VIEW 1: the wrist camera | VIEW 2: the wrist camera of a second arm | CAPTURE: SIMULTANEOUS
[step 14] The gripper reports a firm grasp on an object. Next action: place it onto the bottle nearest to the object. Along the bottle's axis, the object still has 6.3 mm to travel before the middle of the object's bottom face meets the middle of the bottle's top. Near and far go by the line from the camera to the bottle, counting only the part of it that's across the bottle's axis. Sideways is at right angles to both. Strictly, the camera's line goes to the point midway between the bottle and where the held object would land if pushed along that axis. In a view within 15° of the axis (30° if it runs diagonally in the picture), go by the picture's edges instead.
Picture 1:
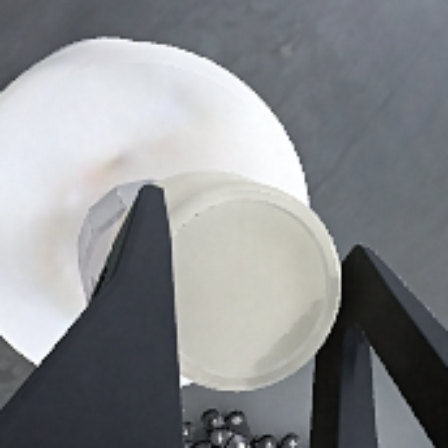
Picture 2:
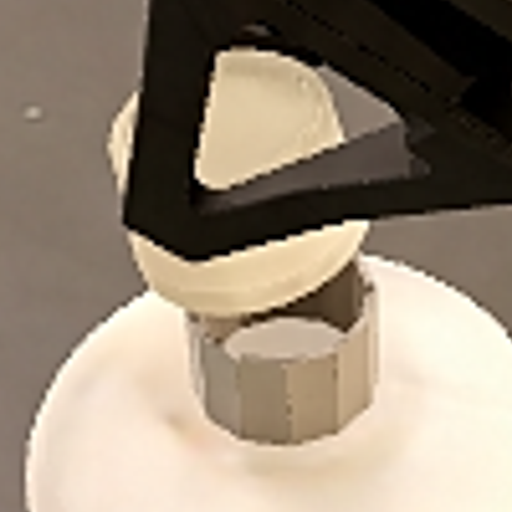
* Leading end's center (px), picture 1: x=206, y=269
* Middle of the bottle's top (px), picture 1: x=158, y=274
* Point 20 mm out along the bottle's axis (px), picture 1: x=172, y=309
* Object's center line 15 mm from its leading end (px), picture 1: x=226, y=281
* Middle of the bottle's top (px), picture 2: x=280, y=294
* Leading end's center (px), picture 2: x=254, y=233
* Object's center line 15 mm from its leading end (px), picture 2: x=234, y=167
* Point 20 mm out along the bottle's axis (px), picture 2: x=274, y=208
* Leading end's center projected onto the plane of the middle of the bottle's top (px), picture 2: x=256, y=260
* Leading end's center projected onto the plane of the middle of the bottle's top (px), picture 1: x=200, y=259

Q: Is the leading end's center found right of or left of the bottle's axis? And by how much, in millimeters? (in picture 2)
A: Left, 3.6 mm

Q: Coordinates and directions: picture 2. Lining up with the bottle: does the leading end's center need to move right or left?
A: Right

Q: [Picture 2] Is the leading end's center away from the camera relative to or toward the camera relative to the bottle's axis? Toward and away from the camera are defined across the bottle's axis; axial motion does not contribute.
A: Away

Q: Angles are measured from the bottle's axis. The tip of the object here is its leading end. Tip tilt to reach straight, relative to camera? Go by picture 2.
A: 3° away from the camera.

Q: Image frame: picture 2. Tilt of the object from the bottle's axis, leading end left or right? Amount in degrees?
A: Right, 9°

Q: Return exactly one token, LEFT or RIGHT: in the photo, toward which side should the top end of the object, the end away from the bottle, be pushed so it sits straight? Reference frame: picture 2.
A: RIGHT

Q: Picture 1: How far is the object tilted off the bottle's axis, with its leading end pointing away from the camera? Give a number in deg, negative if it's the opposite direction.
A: 7

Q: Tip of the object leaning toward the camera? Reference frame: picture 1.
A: No
